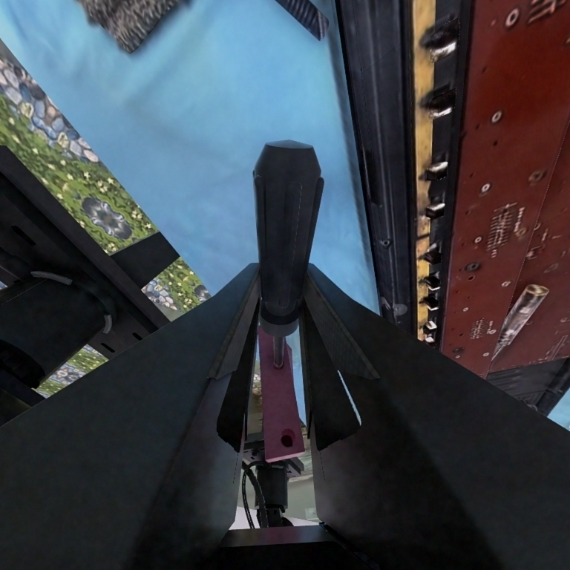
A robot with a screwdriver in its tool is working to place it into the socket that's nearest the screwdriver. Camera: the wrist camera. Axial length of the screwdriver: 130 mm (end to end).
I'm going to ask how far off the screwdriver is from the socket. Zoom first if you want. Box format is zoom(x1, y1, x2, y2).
zoom(230, 340, 330, 440)
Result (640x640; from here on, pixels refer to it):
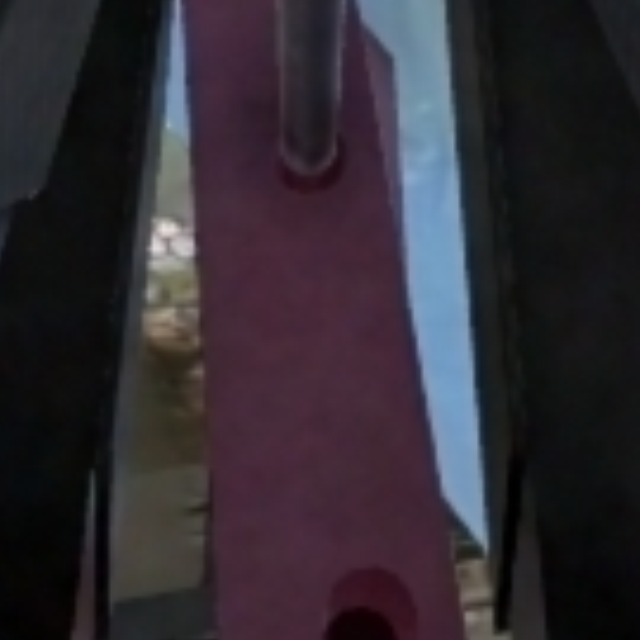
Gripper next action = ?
It's lined up and straight, so slide it straight in.
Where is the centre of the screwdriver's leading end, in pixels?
(308, 152)
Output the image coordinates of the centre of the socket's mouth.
(309, 155)
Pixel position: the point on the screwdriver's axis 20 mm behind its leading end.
(313, 68)
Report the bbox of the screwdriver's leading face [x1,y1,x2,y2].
[281, 125, 335, 180]
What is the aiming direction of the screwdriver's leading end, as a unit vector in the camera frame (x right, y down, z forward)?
[-0.05, 0.72, 0.69]
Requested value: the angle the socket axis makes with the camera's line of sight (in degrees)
21.7
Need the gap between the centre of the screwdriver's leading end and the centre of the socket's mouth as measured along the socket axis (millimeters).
2
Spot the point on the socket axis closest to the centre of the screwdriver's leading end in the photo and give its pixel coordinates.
(310, 148)
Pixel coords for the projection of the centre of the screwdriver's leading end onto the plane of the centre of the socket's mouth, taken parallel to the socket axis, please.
(308, 159)
